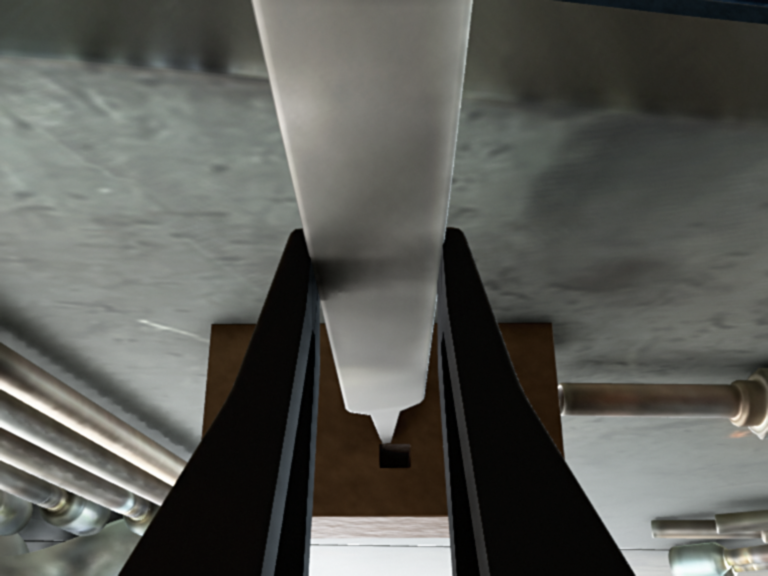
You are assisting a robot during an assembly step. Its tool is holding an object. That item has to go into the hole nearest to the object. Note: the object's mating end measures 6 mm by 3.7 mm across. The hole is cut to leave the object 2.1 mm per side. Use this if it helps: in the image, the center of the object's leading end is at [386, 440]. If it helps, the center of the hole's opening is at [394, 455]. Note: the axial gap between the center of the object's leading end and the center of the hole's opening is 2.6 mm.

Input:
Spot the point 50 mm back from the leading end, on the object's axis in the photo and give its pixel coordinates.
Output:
[383, 405]

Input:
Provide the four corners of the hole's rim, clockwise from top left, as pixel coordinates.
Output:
[379, 444], [410, 443], [410, 467], [379, 467]

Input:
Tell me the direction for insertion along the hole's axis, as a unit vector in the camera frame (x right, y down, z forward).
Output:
[0.00, 0.43, 0.90]

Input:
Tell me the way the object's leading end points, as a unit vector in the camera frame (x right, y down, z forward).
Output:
[0.01, 0.35, 0.94]

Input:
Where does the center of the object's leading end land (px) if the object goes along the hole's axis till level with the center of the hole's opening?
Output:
[386, 442]

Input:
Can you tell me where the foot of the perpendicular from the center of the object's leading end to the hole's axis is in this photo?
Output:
[394, 453]

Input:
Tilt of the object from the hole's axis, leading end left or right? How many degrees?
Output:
Right, 1°

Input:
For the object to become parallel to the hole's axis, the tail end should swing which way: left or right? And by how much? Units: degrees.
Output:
Right, 1°

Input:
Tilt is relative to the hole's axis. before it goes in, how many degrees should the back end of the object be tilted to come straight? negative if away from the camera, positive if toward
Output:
-5°

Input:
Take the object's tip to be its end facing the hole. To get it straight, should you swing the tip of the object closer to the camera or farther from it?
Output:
closer

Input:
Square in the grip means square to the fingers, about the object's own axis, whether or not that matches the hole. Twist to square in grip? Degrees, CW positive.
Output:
+7°

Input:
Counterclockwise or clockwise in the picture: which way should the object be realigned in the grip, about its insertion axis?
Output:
clockwise

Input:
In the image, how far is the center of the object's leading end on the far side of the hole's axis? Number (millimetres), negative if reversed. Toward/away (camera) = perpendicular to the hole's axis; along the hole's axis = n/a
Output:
4.4

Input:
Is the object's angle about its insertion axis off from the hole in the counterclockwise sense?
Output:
Yes.

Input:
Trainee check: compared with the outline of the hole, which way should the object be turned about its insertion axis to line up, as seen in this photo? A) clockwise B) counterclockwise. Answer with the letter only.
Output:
A
